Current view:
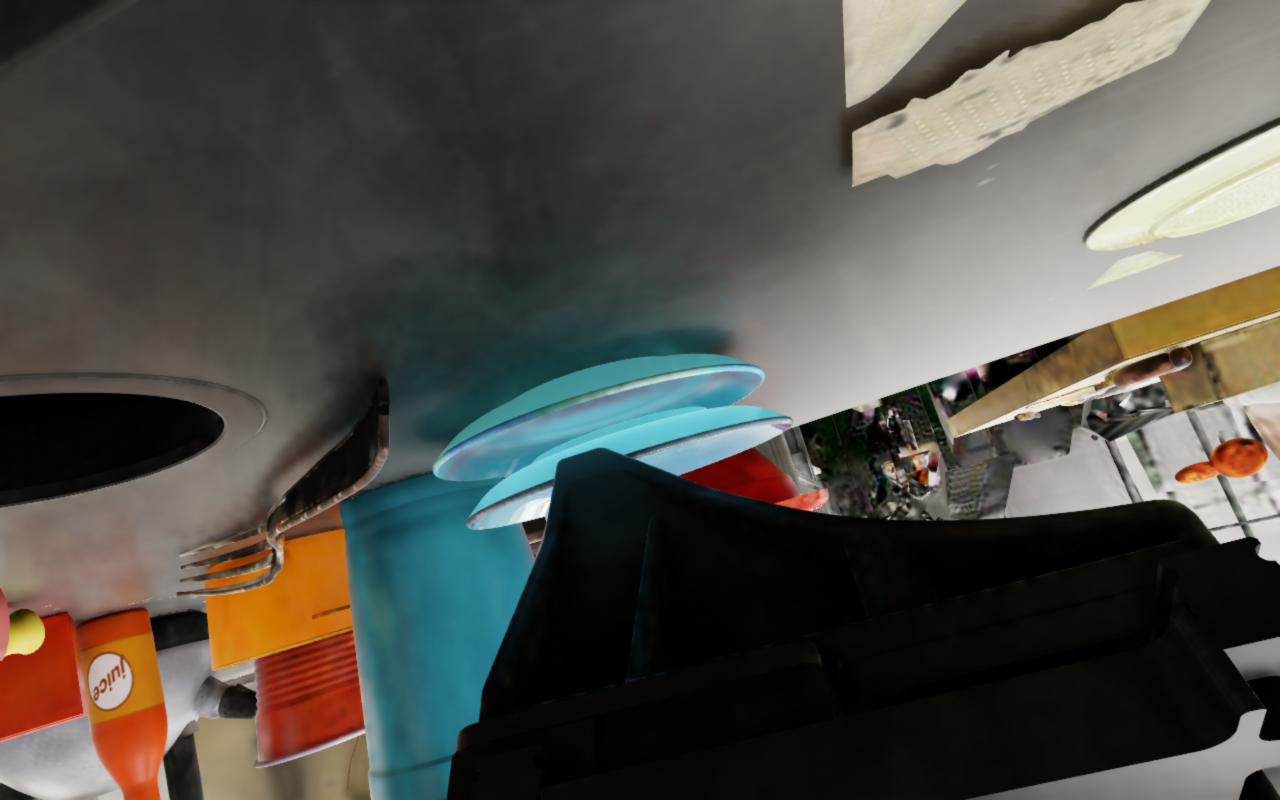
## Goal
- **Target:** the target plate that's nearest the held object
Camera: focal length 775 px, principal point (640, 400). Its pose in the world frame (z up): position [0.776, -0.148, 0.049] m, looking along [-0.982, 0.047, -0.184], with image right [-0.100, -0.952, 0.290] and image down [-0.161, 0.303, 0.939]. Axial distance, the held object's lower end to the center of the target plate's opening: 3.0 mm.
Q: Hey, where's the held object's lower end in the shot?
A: (620, 437)
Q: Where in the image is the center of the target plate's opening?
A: (603, 429)
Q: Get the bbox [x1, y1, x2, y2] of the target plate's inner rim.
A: [441, 371, 755, 478]
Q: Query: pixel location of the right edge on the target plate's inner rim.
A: (756, 383)
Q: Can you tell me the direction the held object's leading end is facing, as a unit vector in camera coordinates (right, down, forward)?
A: [-0.30, -0.94, 0.18]
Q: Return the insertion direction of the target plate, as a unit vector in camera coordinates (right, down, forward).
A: [-0.29, -0.94, 0.18]
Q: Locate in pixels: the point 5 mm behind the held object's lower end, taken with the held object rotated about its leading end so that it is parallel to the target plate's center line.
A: (625, 453)
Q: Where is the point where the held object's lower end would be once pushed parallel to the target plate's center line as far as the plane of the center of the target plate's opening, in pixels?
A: (617, 428)
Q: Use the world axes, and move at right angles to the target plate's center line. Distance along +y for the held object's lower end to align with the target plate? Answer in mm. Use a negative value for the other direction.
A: 3.7
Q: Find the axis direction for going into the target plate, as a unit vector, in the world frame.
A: [0.00, 0.00, -1.00]
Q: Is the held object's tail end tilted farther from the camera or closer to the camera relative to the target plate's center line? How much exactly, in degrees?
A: 0 degrees
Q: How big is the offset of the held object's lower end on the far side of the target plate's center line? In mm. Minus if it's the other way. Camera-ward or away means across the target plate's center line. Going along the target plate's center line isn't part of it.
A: 4.7
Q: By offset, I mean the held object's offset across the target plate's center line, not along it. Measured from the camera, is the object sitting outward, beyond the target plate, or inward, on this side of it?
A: Outward
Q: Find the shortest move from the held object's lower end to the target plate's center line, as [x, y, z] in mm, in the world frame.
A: [5.1, 3.7, 0.0]
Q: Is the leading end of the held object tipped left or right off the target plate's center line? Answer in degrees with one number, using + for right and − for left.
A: -1
